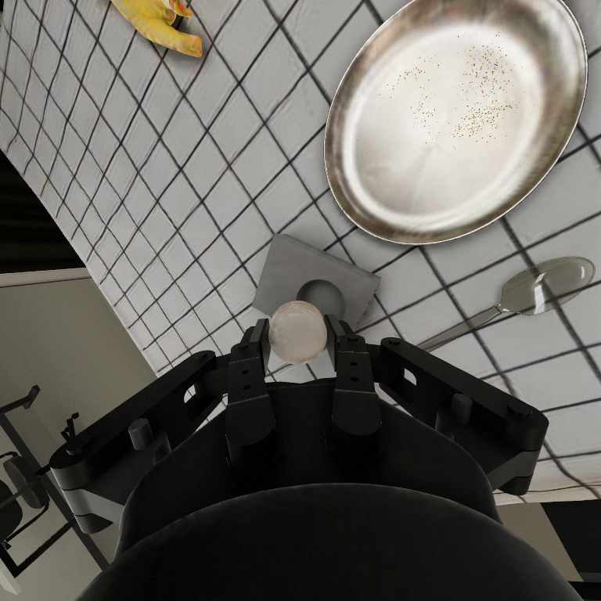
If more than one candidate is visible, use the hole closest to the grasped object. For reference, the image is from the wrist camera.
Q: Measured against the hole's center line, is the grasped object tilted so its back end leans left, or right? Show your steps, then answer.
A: Leading end at (297, 326)
20 mm back along its center line: (298, 339)
If it were straight, that would be at (285, 338)
The difference has a component of 11.9 px right
At about 1.47 px/mm, that's 11.9 / 1.47 = 8.1 mm
Its back end leans asin(8.1 / 20) = 24° that way, so its leading end points left
Answer: Right

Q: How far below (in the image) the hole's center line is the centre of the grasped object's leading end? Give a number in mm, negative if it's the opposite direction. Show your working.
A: Leading end at (297, 326), hole at (319, 305)
Gap along the axis ≈ 31.0 mm
Pushed straight in, it lands at (311, 313)
Its miss has a component of 8.8 px down in the image
Scale that way ≈ 1.15 px/mm
Offset = 8.8 / 1.15 = 7.7 mm
Answer: 7.7
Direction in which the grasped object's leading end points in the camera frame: [-0.04, -0.29, 0.96]
